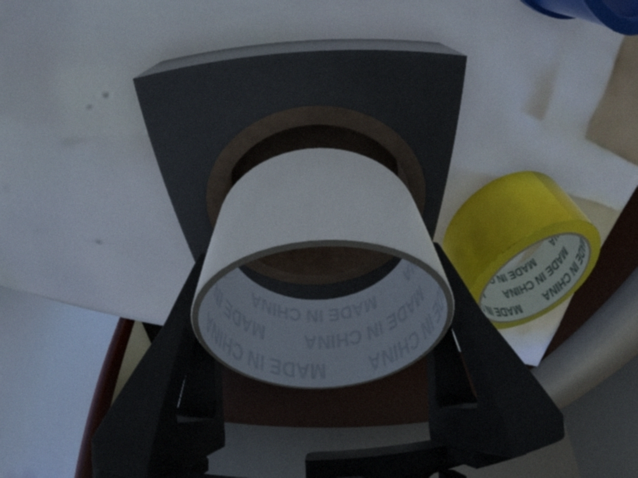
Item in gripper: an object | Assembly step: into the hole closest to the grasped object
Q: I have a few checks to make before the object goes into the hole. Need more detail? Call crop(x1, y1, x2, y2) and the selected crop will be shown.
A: crop(170, 20, 530, 380)
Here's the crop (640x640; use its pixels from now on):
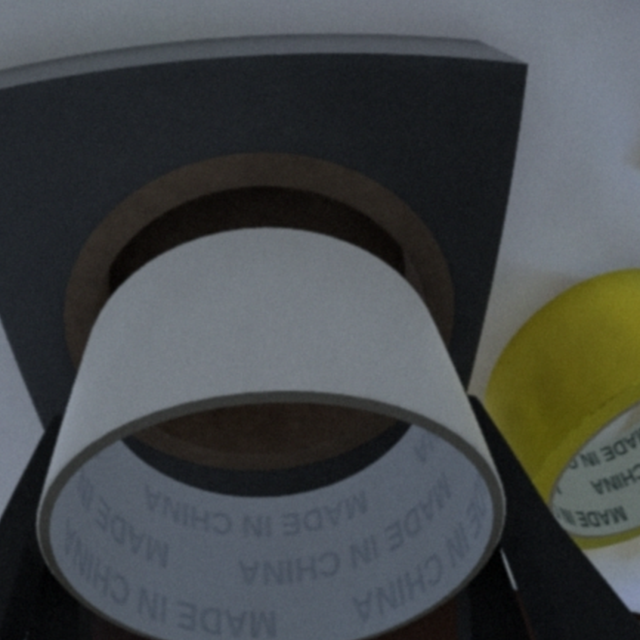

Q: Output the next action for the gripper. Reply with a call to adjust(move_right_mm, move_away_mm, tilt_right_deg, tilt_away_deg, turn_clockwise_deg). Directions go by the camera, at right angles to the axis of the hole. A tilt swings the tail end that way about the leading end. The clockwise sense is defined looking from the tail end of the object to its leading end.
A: adjust(0.0, -0.6, 0, 1, 0)
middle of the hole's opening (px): (261, 342)
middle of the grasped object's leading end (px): (264, 391)
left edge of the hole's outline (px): (97, 354)
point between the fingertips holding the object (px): (265, 415)
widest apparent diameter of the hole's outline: 332 px
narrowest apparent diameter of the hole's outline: 266 px
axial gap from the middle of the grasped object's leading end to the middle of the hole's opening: 17.2 mm
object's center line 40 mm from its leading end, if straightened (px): (274, 544)
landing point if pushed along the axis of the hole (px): (261, 344)
